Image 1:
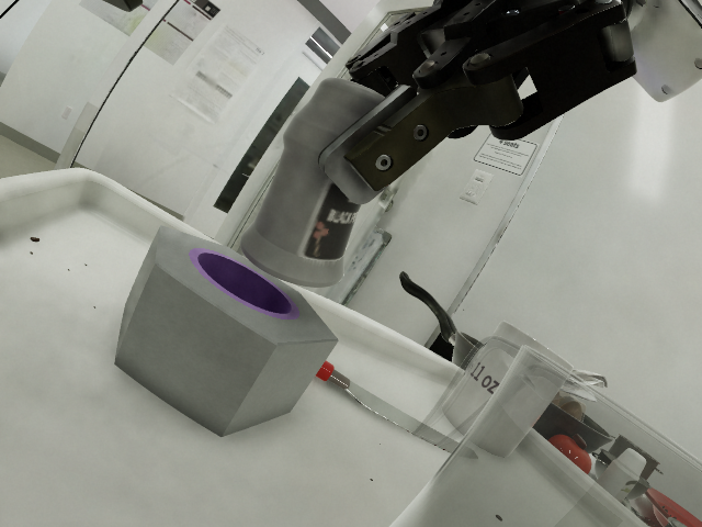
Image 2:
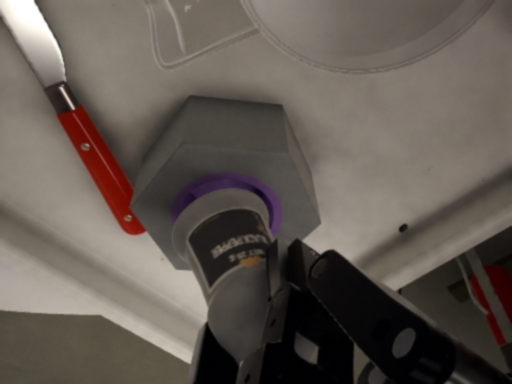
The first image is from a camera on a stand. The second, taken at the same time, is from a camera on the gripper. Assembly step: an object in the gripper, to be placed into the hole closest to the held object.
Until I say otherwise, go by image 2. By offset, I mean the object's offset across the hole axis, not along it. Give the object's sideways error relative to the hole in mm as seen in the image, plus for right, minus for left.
-3.0 mm

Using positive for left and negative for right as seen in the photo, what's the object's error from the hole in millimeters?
+3.0 mm

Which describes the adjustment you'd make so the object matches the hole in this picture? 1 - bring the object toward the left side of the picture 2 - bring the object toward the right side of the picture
2

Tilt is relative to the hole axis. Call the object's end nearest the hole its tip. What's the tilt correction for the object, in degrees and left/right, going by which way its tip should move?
19° right

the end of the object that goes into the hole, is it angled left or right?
left

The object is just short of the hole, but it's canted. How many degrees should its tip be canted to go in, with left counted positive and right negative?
-19°

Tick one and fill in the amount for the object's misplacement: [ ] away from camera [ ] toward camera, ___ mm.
Toward camera, 11.5 mm

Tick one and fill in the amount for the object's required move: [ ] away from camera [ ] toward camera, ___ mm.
Away from camera, 11.5 mm
